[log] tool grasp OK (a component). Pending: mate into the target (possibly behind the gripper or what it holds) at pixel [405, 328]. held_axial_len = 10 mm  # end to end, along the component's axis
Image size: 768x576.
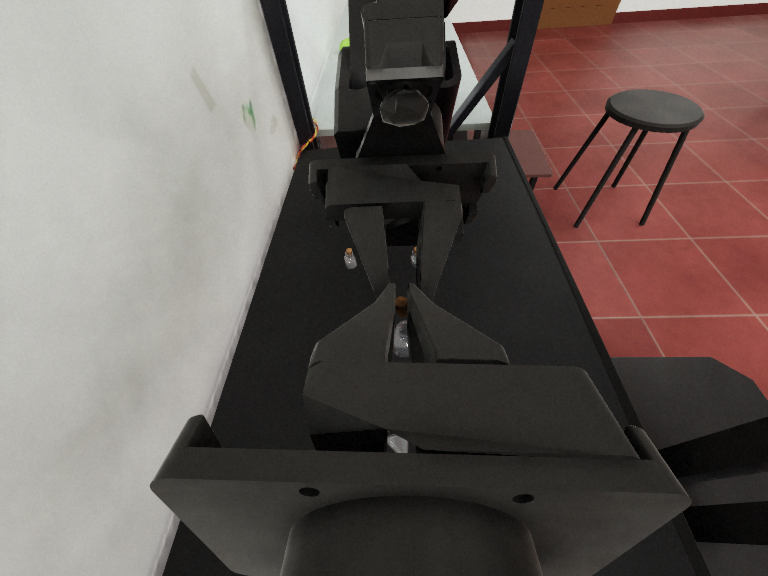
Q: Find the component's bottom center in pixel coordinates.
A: [403, 313]
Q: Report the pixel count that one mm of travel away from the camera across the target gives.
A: 1.6
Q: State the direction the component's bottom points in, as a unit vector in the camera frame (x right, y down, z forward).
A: [0.18, 0.69, 0.70]
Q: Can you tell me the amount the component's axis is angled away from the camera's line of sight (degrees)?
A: 39.8°
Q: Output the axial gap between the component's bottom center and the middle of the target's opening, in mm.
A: 5.9 mm
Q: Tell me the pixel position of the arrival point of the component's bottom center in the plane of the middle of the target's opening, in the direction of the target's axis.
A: [403, 319]
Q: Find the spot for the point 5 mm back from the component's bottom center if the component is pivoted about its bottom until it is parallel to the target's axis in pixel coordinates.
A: [403, 308]
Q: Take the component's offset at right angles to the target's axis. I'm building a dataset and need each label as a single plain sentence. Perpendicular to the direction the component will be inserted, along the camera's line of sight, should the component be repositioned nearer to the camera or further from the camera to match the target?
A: It should be repositioned nearer to the camera.
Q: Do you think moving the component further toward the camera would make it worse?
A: No
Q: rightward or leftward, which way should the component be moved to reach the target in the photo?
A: rightward
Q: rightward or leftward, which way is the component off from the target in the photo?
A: leftward
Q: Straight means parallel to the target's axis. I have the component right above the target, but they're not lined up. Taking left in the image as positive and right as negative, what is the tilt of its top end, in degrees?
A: 7.6°
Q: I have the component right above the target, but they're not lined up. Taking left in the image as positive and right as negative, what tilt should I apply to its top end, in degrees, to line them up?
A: -7.6°
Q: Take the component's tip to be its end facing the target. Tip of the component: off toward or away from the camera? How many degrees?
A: Toward, 6.4°
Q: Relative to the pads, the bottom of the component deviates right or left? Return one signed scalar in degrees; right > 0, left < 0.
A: 10.2
